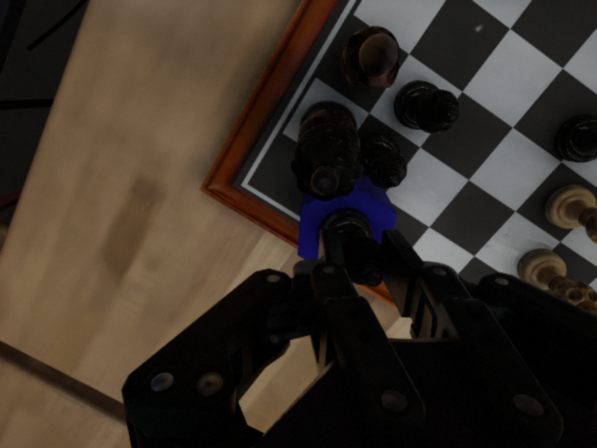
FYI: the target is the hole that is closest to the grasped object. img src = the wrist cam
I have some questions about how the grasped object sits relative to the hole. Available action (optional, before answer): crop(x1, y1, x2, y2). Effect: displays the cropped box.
crop(230, 180, 440, 390)
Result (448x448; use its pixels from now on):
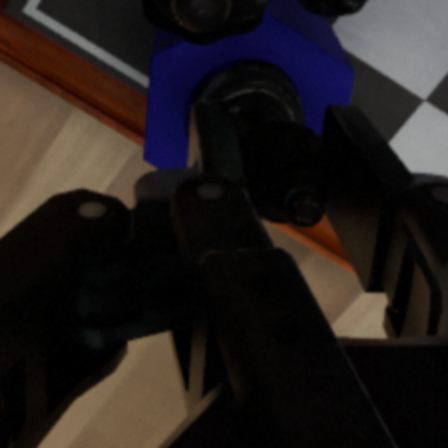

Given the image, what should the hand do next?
Swing the grasped object's tail end 7° left and 9° to the far side, pivoting on its leading end. Shift the grasped object 0.1 cm to the far side. Then guide it straight in.

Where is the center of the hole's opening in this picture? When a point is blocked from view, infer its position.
(245, 118)

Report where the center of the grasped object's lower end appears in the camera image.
(249, 121)

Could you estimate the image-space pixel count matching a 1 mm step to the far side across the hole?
3.5

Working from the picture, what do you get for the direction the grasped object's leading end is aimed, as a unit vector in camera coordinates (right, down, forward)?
[-0.02, -0.19, 0.98]

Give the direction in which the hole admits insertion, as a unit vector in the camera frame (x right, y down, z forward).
[0.08, -0.36, 0.93]

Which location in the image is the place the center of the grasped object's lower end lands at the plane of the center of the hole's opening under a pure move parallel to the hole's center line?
(248, 114)
